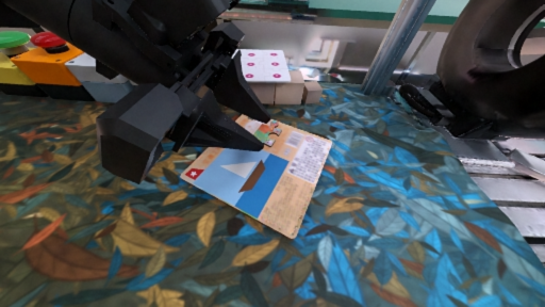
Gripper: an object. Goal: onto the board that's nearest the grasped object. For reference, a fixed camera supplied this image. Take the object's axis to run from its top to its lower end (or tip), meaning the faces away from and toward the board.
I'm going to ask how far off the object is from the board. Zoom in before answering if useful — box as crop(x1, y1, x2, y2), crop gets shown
crop(80, 27, 360, 307)
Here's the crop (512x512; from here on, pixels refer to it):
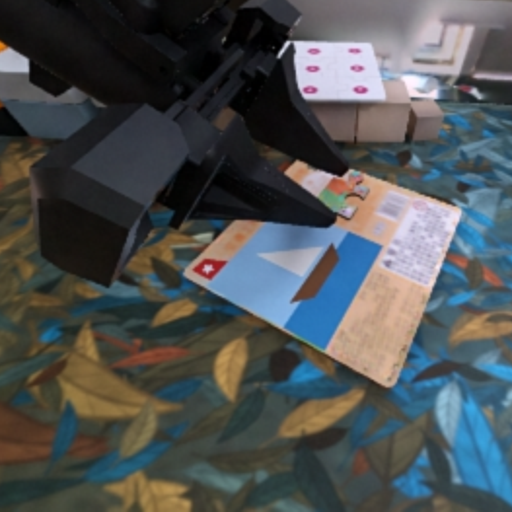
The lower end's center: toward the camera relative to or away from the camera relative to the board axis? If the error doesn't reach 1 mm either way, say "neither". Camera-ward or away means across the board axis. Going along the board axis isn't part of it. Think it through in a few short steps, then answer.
Lower end at (341, 199), board at (336, 238)
Gap along the axis ≈ 32.9 mm
Pushed straight on, it lands at (340, 231)
Its miss has a component of 6.5 px away from the camera
Scale that way ≈ 1.09 px/mm
Offset = 6.5 / 1.09 = 6.0 mm
Final answer: away
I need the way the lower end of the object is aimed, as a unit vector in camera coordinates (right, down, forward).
[-0.01, 0.64, 0.77]
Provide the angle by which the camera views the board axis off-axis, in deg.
38°
